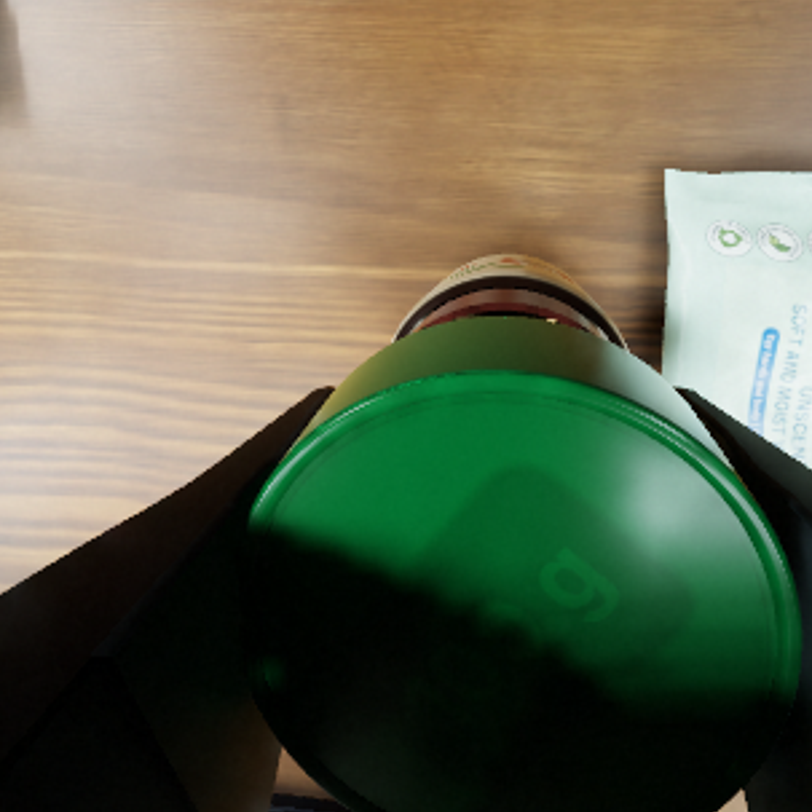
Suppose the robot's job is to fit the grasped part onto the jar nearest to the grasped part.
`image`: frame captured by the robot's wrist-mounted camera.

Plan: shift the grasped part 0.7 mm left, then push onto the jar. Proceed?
Not yet. Tilt the grasped part's tail end 3.7° closer to the camera, pivoting on its leading end. Then make that move, and guide it straight on.

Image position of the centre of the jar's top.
x=504, y=438

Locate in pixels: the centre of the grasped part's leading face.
x=503, y=524

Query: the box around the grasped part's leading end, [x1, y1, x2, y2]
[295, 316, 728, 707]

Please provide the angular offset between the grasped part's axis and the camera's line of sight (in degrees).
36.9

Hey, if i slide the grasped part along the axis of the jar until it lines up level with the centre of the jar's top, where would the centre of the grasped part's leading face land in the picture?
x=507, y=439
